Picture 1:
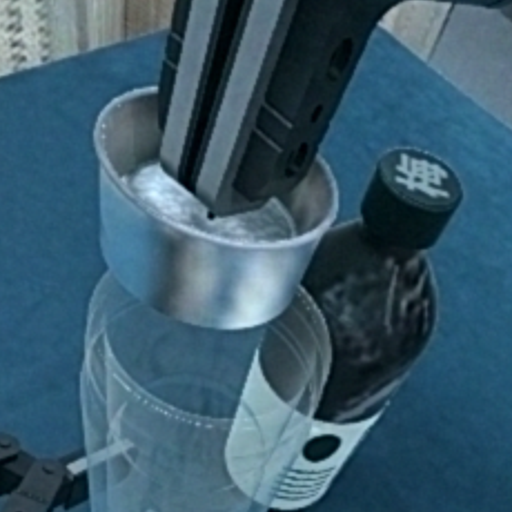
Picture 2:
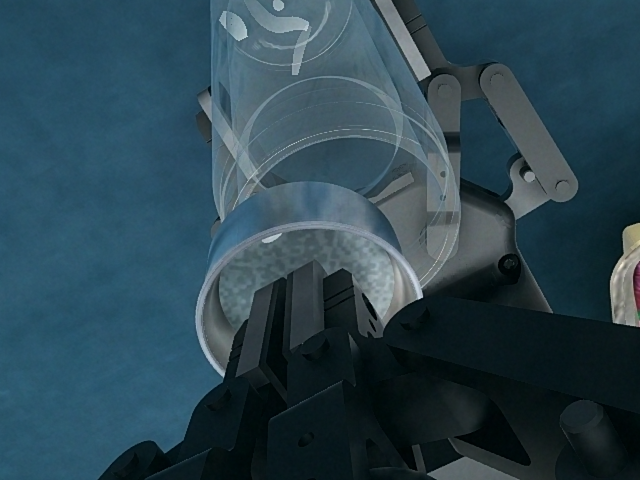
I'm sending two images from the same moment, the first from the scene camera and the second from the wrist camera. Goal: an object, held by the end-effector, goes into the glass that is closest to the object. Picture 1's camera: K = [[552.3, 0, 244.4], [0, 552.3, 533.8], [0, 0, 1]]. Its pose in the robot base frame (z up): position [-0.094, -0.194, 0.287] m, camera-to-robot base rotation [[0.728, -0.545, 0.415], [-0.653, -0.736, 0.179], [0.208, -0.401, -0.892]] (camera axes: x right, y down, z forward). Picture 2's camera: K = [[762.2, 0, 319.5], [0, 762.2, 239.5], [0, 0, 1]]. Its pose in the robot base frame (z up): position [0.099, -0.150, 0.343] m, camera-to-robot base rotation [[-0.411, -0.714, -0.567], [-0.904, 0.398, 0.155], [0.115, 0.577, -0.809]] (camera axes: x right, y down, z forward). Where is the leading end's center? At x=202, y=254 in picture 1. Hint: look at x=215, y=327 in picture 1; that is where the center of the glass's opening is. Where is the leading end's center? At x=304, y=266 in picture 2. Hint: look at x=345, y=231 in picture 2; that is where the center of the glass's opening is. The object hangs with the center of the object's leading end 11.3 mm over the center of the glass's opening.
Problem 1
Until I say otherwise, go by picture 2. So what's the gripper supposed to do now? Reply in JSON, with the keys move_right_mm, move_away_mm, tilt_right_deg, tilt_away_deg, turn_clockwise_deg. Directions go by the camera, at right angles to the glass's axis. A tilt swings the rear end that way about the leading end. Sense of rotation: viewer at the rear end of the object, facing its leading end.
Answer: {"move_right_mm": 11.8, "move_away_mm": 0.2, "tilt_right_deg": 1, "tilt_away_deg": 4, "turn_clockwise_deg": 0}
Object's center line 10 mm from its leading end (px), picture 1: x=211, y=215
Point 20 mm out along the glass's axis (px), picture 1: x=230, y=259
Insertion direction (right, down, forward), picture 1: [-0.21, 0.40, 0.89]
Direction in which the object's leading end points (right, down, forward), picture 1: [-0.26, 0.44, 0.86]
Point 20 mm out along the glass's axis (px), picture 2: x=357, y=279
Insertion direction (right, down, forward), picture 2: [-0.12, -0.58, 0.81]
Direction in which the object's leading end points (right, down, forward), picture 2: [-0.08, -0.52, 0.85]
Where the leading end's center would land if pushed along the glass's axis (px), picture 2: x=300, y=240
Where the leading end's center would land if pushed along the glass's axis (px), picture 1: x=196, y=292
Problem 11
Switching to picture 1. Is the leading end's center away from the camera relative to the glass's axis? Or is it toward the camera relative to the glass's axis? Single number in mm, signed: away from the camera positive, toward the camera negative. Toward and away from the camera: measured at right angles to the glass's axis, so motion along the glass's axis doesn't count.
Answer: 10
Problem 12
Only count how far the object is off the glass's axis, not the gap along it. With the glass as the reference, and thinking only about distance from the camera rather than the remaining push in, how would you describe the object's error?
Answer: Further from the camera than the target
